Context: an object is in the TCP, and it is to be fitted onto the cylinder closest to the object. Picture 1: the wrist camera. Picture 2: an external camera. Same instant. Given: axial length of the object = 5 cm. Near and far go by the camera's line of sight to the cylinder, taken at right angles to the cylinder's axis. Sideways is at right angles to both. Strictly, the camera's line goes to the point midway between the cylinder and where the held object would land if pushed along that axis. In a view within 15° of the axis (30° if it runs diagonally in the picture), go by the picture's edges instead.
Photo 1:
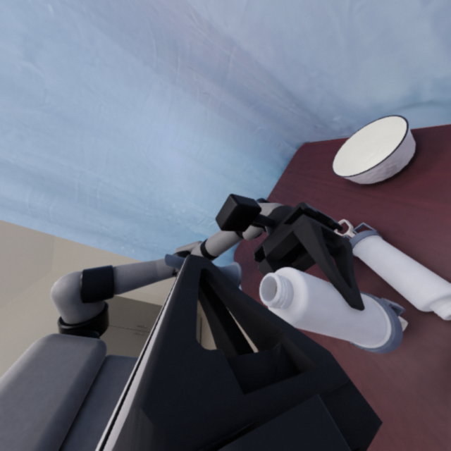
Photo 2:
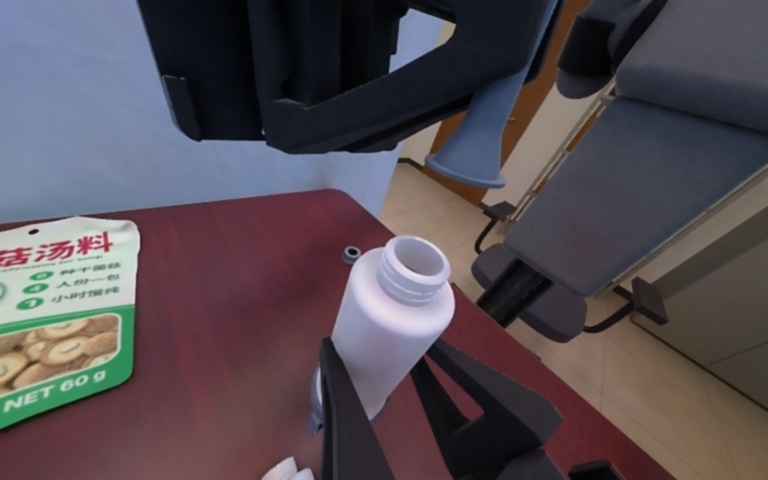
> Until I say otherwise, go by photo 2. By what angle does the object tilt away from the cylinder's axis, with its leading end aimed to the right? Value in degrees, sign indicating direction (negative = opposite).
5
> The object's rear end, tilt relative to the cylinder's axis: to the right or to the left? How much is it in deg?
left, 5 degrees
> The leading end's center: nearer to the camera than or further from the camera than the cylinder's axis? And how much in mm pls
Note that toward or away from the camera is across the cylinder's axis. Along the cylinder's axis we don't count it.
further, 0.6 mm
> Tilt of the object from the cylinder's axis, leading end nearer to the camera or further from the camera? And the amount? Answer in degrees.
0 degrees
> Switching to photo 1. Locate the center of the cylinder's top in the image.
x=268, y=288
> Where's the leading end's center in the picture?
x=232, y=277
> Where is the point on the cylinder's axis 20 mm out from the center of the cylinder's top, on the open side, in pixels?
x=247, y=281
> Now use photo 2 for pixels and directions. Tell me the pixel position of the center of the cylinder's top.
x=419, y=255
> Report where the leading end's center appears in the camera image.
x=463, y=171
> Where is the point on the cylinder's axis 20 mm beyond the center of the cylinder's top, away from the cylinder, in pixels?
x=443, y=208
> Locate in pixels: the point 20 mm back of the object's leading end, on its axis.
x=499, y=85
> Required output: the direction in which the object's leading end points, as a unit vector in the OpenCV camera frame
[-0.21, 0.80, 0.56]
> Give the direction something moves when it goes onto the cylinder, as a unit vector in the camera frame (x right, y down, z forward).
[-0.29, 0.76, 0.58]
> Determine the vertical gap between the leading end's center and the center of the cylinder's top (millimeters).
32.1 mm
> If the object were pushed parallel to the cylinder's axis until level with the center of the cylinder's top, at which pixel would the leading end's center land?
x=419, y=254
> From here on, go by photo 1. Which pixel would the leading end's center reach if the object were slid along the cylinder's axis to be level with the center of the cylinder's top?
x=268, y=289
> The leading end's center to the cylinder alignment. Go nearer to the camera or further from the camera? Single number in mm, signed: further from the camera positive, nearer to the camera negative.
-0.2
